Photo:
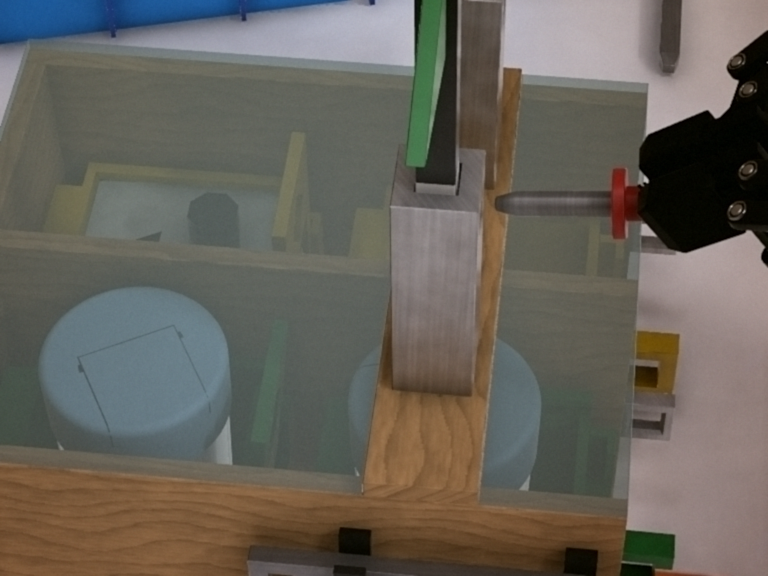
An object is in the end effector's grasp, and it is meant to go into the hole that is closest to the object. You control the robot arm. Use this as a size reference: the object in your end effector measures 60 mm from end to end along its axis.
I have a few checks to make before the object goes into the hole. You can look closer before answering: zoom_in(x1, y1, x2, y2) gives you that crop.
zoom_in(450, 110, 650, 310)
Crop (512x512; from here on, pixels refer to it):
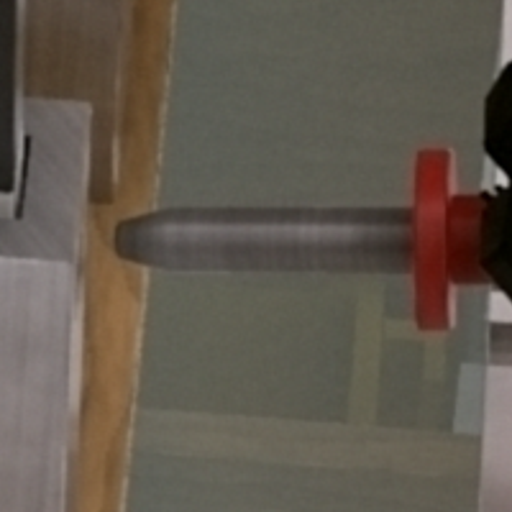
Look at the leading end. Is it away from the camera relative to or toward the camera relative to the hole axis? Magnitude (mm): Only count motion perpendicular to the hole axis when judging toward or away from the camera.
Hard to tell from this view: probably between 24.0 mm toward and 1.0 mm away. A closer look or another angle would help.
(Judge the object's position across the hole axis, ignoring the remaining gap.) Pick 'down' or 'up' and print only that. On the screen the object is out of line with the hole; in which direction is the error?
up
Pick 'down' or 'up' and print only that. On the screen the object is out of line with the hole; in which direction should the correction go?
down
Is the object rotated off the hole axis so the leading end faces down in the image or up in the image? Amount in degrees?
down, 4°
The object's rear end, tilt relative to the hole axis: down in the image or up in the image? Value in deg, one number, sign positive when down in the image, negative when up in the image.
-4
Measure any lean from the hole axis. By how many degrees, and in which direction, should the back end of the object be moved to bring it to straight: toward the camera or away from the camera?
5°, away from the camera
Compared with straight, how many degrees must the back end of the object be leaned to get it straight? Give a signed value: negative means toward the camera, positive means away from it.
+5°
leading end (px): x=115, y=240
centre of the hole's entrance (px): x=78, y=272
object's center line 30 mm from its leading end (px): x=452, y=239
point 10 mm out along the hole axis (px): x=188, y=280
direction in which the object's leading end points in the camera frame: [-0.99, 0.00, 0.17]
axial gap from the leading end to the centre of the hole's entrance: 3.3 mm
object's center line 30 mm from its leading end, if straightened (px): x=452, y=266
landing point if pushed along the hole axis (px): x=79, y=237
